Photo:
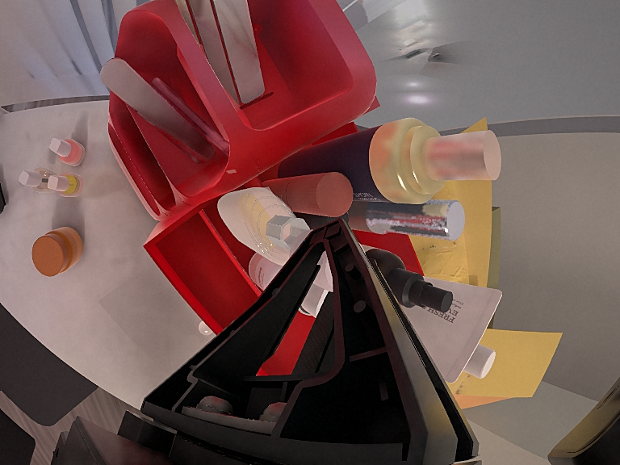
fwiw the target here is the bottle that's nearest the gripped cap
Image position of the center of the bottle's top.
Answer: (295, 234)
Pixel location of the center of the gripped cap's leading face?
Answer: (311, 254)
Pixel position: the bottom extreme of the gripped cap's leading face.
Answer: (303, 278)
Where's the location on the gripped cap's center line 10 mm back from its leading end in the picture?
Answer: (325, 259)
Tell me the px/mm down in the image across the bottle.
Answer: 2.1
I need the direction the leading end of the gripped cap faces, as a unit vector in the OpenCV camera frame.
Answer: [-0.55, -0.11, 0.83]
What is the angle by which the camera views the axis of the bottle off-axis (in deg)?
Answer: 27.0°
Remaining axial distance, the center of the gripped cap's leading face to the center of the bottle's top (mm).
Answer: 18.9 mm
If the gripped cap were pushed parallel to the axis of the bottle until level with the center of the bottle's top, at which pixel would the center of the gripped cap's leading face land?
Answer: (291, 247)
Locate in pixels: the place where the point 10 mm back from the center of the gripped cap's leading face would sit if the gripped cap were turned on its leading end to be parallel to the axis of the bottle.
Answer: (323, 259)
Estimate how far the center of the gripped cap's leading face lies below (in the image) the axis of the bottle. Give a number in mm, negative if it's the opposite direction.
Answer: 6.5
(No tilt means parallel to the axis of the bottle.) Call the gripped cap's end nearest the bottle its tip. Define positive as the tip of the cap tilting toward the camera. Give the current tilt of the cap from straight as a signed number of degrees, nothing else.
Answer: 4.1
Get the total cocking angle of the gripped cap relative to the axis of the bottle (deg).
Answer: 4.4°
